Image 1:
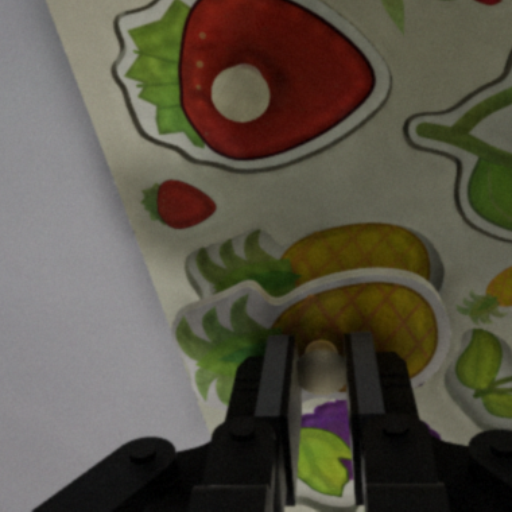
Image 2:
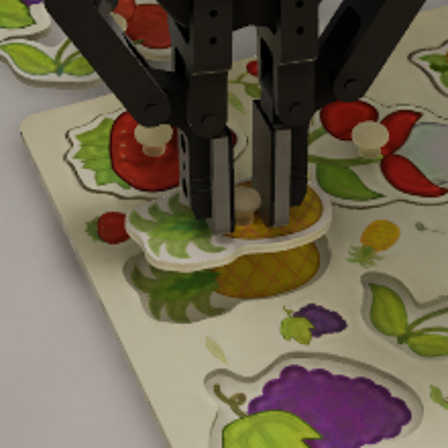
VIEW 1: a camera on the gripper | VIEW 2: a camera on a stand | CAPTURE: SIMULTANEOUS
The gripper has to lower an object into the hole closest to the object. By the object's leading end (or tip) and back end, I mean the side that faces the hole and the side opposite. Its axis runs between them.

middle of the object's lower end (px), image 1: (311, 336)
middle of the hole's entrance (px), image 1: (313, 286)
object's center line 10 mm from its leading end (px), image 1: (310, 360)
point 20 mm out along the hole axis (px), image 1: (307, 335)
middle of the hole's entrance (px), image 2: (231, 266)
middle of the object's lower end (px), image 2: (231, 223)
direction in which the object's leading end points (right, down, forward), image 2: [-0.07, 0.77, 0.63]
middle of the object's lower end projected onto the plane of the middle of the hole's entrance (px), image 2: (233, 266)
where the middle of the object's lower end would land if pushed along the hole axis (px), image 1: (317, 286)
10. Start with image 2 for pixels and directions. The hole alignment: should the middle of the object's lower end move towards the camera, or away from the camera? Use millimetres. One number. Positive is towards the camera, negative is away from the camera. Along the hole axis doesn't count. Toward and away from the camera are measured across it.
+0.2
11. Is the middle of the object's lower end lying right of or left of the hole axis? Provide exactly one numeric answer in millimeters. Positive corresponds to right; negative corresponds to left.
+0.8
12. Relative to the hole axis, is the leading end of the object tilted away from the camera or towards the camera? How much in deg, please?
towards, 8°
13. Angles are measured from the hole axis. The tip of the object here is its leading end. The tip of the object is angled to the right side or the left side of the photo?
It is angled to the left side.
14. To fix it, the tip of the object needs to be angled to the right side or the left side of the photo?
It needs to be angled to the right side.
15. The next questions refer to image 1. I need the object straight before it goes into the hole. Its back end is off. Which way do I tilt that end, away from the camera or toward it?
Away from the camera.
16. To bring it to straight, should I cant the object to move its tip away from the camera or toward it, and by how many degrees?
Tip toward the camera, 8°
